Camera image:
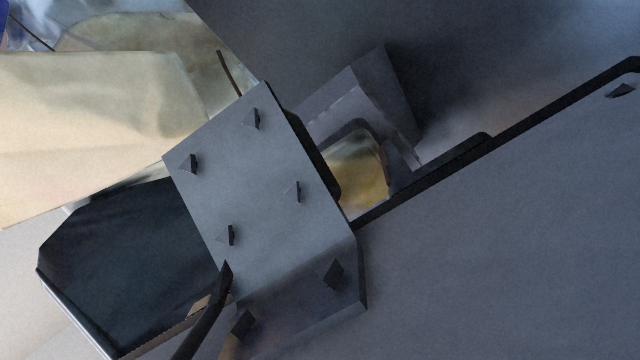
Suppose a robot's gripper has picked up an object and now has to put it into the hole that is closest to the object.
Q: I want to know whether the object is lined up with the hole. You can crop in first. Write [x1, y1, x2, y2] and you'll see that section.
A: [260, 80, 430, 250]
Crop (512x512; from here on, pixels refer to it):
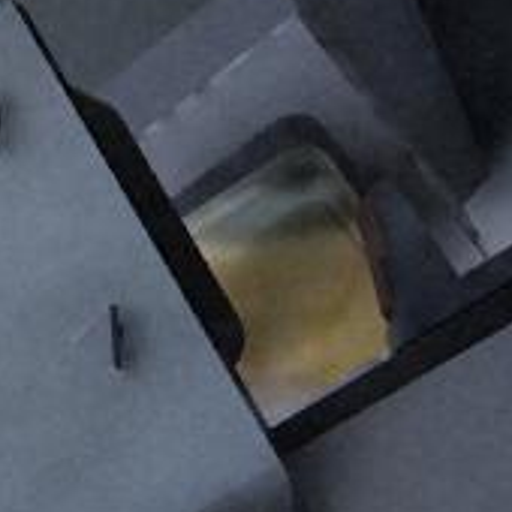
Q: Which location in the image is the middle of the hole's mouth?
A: [275, 245]
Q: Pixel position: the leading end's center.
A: [277, 269]
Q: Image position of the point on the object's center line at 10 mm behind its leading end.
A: [286, 301]
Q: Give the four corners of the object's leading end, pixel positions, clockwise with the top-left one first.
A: [128, 250], [311, 129], [422, 287], [248, 392]
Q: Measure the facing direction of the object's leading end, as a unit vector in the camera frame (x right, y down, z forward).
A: [-0.06, -0.51, 0.86]
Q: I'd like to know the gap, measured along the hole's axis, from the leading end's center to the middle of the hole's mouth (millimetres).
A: 3 mm
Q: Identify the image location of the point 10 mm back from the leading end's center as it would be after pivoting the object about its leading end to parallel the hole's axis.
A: [288, 304]
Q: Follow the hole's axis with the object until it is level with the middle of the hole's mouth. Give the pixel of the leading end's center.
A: [274, 258]
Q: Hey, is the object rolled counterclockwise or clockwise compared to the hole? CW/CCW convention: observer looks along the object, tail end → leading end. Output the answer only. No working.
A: clockwise
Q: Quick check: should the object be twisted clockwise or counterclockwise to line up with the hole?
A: counterclockwise
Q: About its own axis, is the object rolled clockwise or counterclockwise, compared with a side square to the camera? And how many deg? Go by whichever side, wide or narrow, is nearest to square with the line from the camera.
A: counterclockwise, 19°
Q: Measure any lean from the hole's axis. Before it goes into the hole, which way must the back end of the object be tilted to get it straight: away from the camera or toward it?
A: The back end must be tilted 3° away from the camera.
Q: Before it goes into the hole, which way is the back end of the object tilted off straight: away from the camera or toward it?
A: The back end is tilted 3° toward the camera.
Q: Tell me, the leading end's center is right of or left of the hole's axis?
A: left
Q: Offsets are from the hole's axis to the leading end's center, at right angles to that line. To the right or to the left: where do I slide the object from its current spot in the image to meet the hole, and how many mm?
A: To the right, 1 mm
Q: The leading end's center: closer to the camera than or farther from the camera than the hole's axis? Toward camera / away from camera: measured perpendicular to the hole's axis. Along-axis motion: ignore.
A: farther
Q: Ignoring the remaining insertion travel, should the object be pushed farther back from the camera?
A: No.
